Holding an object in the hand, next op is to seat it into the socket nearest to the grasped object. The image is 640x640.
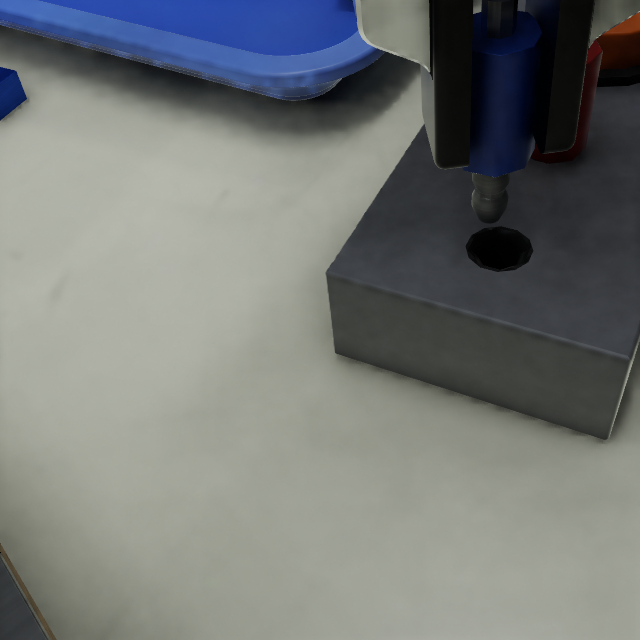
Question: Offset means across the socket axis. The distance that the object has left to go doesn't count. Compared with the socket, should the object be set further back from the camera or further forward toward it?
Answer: Further forward
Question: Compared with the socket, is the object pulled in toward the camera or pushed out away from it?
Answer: Pushed out
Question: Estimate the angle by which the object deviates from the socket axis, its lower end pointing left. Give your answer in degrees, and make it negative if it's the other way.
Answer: -1
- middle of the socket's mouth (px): x=499, y=248
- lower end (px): x=489, y=217
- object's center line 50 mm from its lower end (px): x=499, y=10
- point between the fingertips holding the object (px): x=494, y=131
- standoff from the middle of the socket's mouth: 8.5 mm
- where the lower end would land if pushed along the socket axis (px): x=486, y=244
